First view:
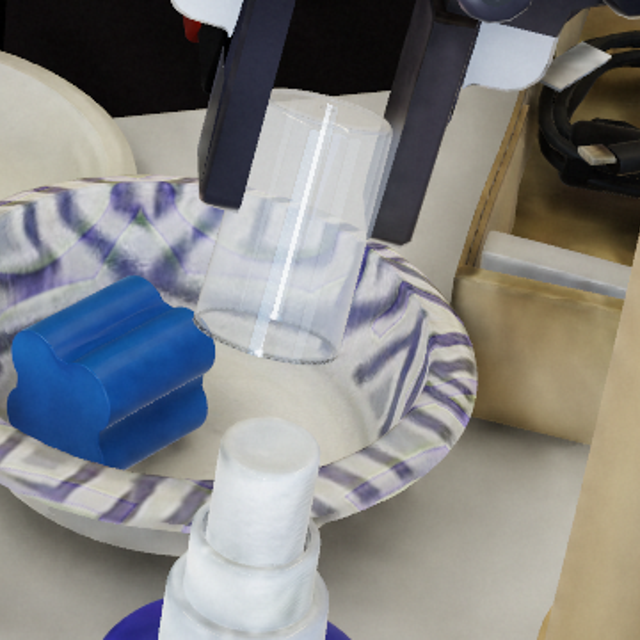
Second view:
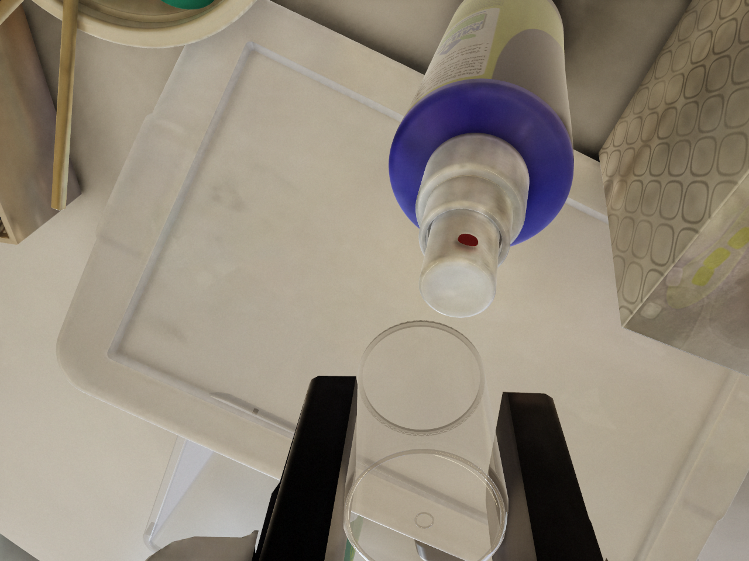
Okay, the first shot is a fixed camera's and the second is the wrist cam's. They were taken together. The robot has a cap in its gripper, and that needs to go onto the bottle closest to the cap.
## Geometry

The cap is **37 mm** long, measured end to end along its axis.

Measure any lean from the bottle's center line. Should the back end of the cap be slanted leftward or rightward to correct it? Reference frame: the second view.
It should be slanted leftward.

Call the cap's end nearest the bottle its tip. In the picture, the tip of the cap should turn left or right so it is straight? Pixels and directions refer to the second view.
right

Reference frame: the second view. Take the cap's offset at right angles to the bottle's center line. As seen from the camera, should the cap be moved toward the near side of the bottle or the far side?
near

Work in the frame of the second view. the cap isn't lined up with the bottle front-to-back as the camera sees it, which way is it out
back, away from the camera

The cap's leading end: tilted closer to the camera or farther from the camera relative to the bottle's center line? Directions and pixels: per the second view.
Farther

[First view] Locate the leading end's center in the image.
[265, 336]

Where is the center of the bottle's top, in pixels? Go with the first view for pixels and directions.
[271, 444]

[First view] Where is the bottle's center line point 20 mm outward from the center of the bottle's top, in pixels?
[285, 343]

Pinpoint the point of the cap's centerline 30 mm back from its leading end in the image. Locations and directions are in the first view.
[315, 152]

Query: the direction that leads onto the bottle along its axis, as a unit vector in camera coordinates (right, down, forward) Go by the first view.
[-0.10, 0.81, 0.58]

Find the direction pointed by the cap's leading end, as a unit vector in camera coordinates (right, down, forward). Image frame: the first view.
[-0.25, 0.93, 0.27]

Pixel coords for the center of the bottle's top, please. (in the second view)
[456, 290]

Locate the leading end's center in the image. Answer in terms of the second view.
[420, 378]

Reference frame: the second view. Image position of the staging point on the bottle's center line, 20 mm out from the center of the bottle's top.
[443, 356]

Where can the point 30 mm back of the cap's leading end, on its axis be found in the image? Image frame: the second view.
[423, 484]

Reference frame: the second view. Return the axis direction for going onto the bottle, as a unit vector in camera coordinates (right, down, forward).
[0.22, -0.59, 0.78]

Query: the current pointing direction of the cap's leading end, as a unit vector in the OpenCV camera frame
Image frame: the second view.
[0.06, -0.32, 0.95]

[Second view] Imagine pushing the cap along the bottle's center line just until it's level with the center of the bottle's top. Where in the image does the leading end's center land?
[438, 300]

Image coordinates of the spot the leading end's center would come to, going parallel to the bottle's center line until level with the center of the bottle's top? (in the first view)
[249, 455]
